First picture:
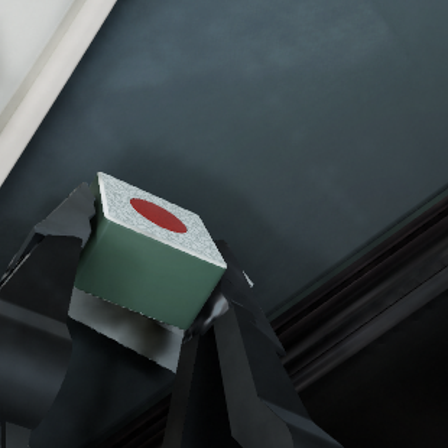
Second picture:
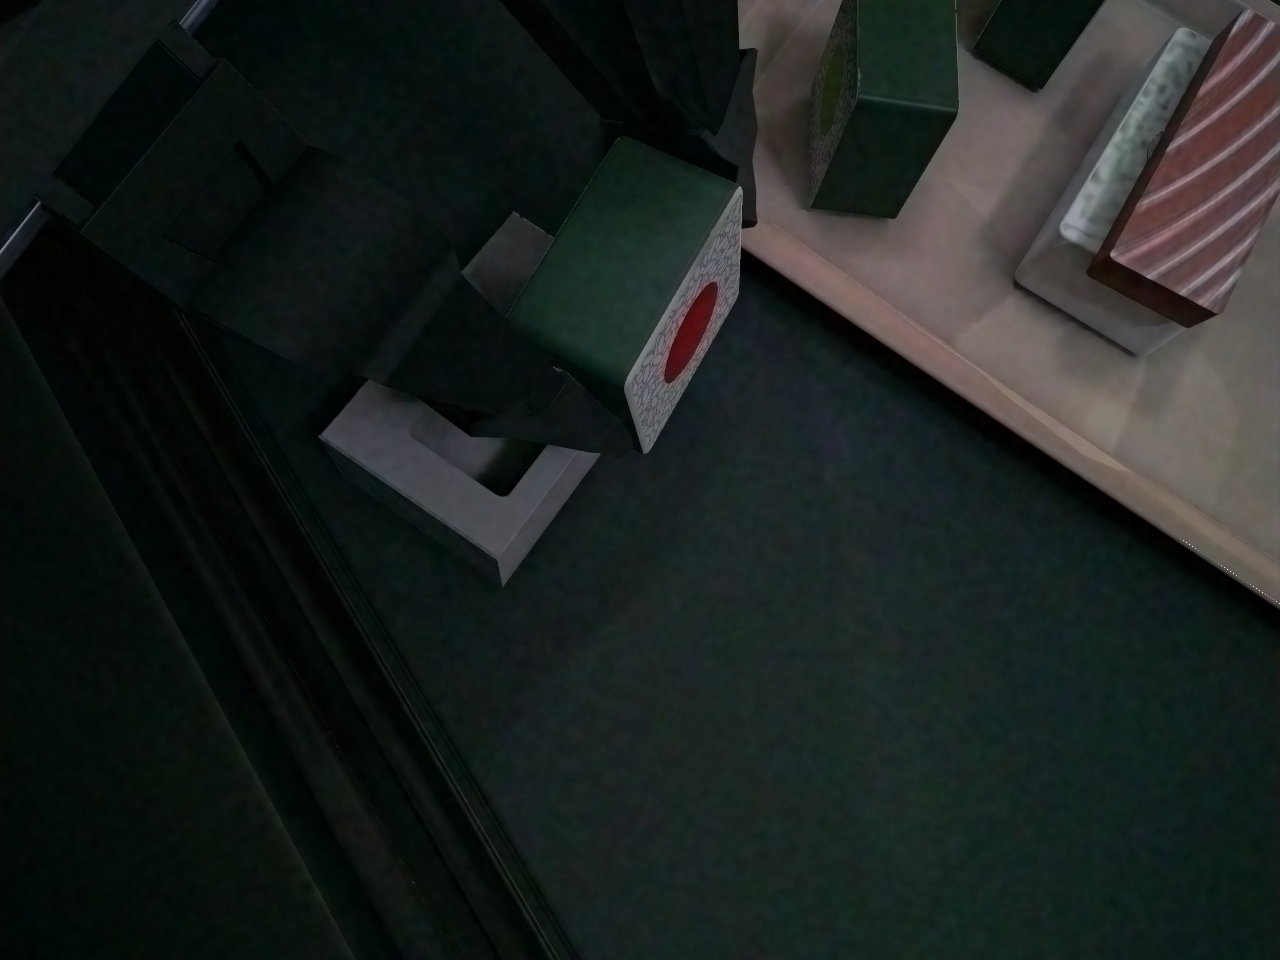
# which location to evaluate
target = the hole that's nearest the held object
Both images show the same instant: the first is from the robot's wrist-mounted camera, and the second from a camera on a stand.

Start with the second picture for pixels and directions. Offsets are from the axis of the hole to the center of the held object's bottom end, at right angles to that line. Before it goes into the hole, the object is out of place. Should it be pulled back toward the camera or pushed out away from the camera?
Pulled back
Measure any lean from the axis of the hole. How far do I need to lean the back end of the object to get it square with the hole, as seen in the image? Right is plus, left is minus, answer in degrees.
12°
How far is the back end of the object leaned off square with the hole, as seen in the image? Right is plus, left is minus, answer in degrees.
-12°
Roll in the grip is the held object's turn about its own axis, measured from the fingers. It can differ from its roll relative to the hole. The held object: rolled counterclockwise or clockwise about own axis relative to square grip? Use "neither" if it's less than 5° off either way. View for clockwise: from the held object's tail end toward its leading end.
neither
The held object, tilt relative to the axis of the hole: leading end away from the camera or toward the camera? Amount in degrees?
away, 4°
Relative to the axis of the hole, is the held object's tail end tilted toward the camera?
yes
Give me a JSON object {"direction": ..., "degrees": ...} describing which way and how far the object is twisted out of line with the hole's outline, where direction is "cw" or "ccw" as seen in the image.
{"direction": "ccw", "degrees": 4}
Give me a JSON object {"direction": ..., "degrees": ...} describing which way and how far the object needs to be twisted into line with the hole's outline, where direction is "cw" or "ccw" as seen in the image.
{"direction": "cw", "degrees": 4}
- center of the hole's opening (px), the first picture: (155, 285)
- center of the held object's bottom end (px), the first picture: (134, 218)
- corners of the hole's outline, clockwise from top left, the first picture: (123, 229), (221, 284), (186, 339), (89, 286)
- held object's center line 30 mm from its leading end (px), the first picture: (148, 265)
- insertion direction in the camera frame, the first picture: [-0.06, -0.18, 0.98]
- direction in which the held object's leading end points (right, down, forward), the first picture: [-0.12, -0.38, 0.92]
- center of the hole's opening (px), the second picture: (516, 389)
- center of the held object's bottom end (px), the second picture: (648, 352)
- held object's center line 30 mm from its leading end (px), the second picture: (626, 279)
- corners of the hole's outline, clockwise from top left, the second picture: (527, 286), (621, 347), (504, 500), (405, 433)
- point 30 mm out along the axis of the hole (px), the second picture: (511, 314)
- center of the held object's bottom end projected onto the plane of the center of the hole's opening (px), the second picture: (645, 365)
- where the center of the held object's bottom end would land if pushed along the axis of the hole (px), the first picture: (133, 215)
